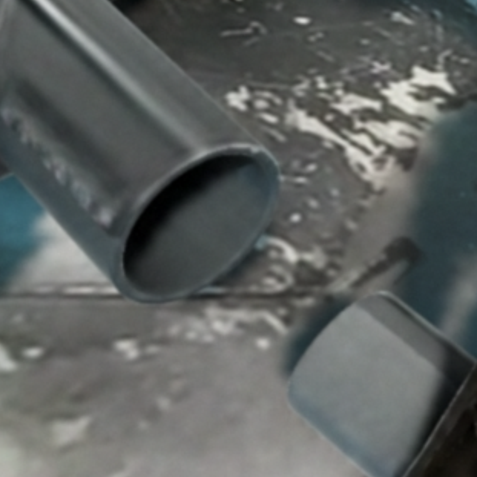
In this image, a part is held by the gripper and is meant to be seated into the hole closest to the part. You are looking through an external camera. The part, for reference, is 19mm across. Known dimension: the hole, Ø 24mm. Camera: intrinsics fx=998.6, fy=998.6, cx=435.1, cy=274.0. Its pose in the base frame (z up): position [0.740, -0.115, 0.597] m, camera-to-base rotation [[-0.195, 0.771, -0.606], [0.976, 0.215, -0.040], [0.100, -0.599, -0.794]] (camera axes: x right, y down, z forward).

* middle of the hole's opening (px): [201, 227]
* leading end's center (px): [339, 348]
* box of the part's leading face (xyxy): [284, 286, 391, 409]
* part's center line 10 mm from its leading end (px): [397, 397]
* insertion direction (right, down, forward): [-0.68, -0.63, 0.37]
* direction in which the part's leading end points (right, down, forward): [-0.75, -0.56, 0.35]
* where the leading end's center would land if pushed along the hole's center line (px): [209, 216]
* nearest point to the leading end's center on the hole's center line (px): [330, 360]

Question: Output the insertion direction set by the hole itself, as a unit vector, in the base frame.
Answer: [-0.58, -0.81, 0.01]

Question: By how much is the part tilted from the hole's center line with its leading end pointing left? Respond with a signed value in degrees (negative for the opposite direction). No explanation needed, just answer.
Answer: 5

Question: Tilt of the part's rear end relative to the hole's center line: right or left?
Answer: right

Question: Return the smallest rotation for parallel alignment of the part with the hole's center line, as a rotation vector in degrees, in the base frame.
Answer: [-1, 1, -5]

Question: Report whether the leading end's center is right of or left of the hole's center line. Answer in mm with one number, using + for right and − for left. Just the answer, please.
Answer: 1.9

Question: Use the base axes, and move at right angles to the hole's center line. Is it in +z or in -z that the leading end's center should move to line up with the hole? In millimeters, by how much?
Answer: 1.3 mm -z
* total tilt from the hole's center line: 5°
